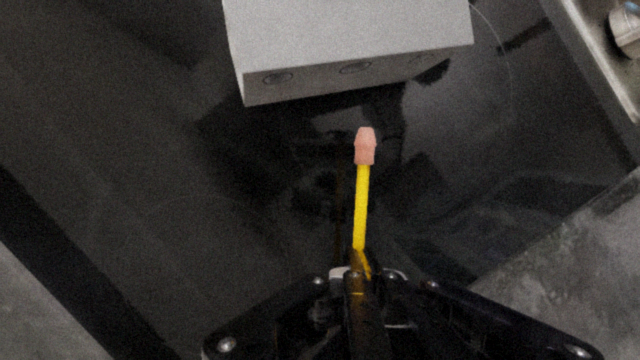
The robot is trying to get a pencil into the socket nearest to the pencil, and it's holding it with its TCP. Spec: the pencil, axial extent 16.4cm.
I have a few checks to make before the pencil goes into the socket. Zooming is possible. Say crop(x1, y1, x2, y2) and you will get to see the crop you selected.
crop(280, 50, 460, 230)
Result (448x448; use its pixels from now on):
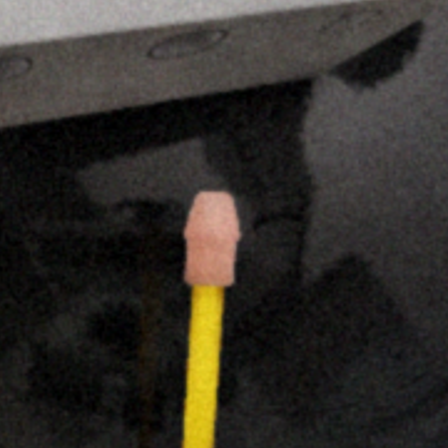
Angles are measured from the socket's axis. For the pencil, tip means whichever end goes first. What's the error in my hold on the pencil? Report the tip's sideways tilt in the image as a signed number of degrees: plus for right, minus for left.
15°
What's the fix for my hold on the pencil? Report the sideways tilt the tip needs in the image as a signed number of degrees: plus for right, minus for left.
-15°
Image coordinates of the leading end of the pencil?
(214, 192)
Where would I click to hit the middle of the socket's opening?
(186, 44)
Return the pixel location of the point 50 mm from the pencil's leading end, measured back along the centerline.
(201, 390)
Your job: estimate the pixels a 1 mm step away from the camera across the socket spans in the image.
1.2
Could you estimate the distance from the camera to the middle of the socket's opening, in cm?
16.1 cm
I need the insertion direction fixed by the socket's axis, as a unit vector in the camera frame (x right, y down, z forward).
[-0.22, -0.97, -0.11]
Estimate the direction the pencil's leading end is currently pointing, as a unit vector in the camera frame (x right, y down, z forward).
[0.04, -0.99, -0.16]
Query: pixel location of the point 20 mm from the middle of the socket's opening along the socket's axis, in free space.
(203, 129)
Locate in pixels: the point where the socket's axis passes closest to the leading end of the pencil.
(216, 192)
